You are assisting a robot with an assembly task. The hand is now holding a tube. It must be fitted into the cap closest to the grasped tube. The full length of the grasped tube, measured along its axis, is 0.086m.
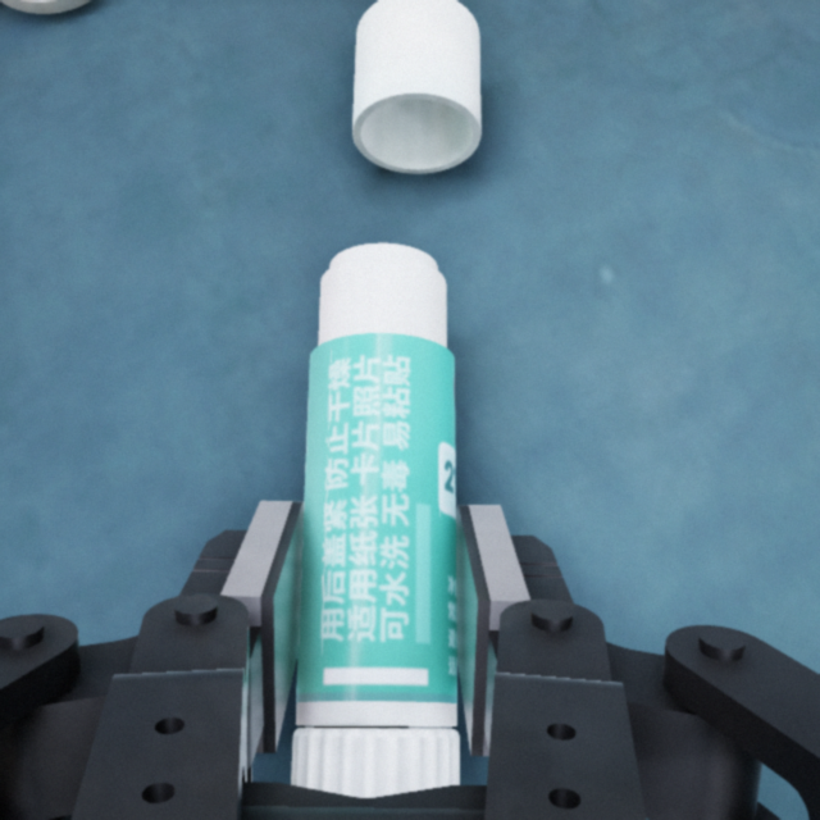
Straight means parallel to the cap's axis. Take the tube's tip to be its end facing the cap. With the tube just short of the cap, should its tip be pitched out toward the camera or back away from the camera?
Back away from the camera

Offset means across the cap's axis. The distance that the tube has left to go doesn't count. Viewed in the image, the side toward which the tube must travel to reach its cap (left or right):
Right

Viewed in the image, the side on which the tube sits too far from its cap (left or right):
Left

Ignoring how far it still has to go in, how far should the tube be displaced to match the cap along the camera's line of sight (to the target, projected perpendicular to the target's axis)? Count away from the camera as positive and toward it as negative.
+10.1 mm

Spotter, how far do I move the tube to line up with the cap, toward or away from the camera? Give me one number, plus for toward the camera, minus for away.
-10.1 mm
